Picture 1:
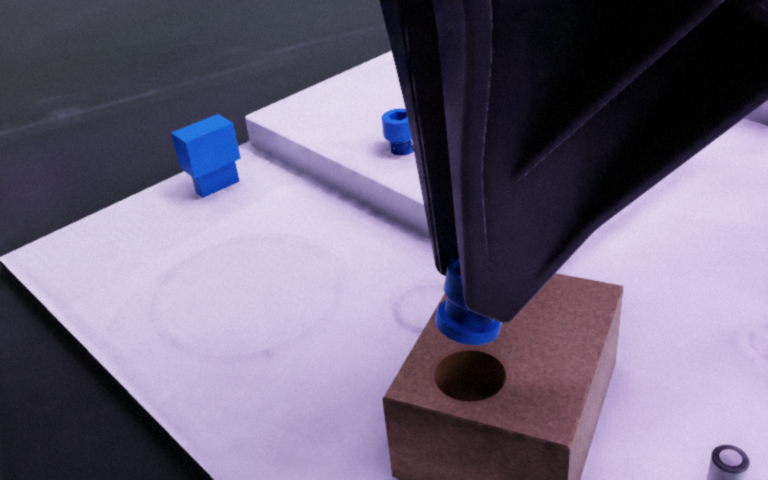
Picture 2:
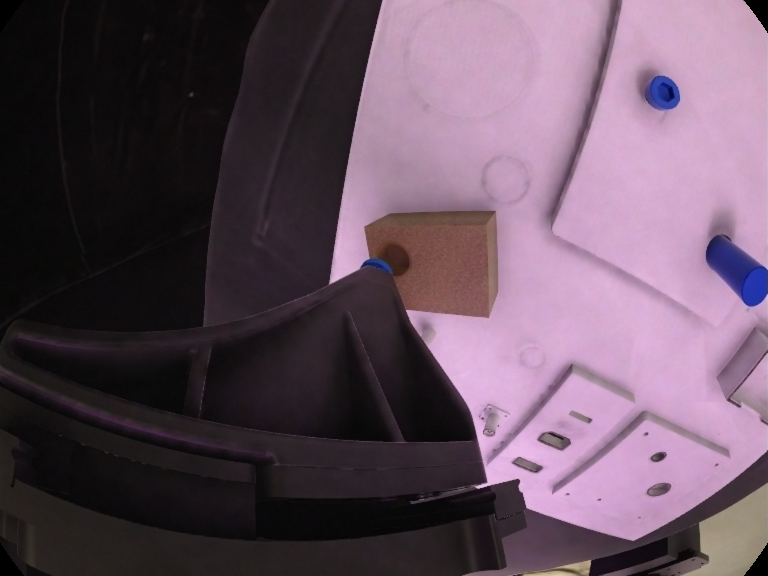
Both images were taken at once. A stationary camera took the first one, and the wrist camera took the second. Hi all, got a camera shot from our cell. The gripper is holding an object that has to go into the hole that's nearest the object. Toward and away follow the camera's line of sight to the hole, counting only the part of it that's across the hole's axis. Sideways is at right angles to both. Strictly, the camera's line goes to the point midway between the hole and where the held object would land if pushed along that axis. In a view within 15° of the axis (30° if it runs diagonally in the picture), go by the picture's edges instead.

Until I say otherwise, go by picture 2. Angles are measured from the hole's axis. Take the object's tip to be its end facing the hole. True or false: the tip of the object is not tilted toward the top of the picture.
False
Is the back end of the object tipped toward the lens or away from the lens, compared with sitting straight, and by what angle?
Toward the lens, 3°
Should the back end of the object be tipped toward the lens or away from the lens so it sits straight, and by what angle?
Away from the lens, 3°
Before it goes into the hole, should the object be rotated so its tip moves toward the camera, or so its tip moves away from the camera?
It should be rotated so its tip moves toward the camera.
